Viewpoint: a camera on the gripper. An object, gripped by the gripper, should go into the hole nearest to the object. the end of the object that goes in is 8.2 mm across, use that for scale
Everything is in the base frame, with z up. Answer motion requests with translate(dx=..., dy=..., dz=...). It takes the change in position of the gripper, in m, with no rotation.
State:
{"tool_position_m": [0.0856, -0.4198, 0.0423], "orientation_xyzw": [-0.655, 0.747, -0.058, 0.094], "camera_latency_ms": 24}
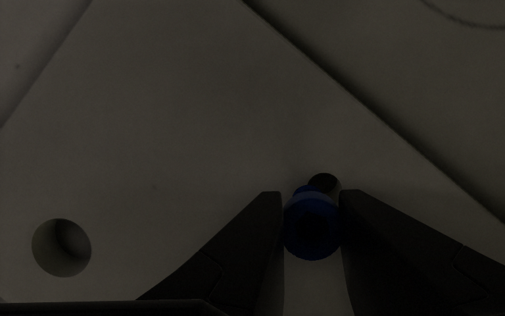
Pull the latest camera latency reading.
24 ms
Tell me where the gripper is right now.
[0.0856, -0.4198, 0.0423]
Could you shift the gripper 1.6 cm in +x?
translate(dx=0.0160, dy=0.0000, dz=0.0000)
